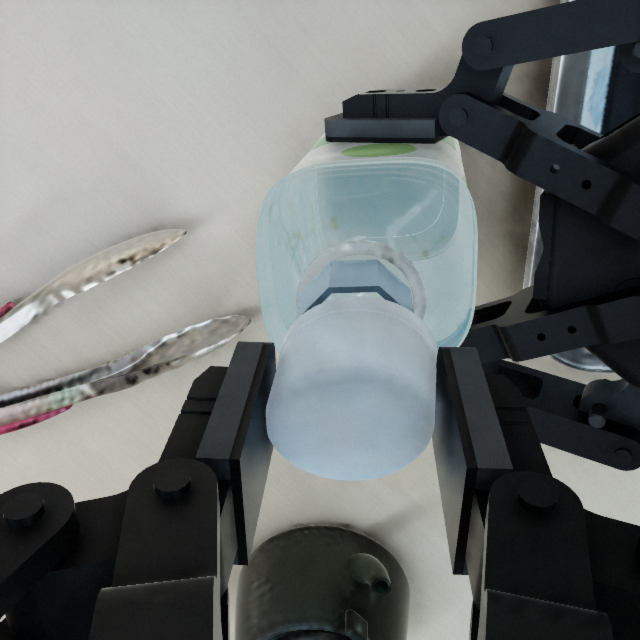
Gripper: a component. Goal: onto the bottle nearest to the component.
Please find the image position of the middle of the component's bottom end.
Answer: [359, 356]

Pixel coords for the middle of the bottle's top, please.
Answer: [356, 341]

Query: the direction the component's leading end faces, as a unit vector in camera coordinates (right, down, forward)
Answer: [0.06, -0.64, 0.77]

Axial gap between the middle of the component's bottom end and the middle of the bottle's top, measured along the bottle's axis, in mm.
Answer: 7.8 mm

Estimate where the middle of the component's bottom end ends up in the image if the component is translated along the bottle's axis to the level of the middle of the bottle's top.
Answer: [359, 340]

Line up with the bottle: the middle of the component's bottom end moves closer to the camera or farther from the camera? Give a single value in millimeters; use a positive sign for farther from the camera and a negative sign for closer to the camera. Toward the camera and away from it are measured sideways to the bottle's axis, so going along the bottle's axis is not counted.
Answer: +0.3

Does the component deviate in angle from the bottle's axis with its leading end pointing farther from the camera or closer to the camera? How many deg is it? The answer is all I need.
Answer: 15° closer

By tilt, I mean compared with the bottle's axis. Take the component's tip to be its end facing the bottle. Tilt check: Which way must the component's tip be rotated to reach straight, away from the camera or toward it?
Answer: The tip must be rotated 15° away from the camera.
